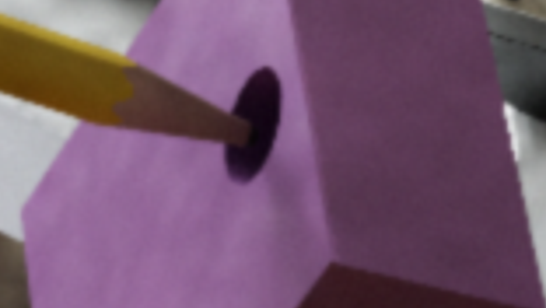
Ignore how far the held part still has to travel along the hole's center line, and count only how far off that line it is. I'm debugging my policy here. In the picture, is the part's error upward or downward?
Downward

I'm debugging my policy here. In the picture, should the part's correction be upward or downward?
Upward

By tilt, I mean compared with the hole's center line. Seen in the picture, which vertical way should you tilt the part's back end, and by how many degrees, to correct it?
Down, 3.8°

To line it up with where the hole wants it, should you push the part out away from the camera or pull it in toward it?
Push out
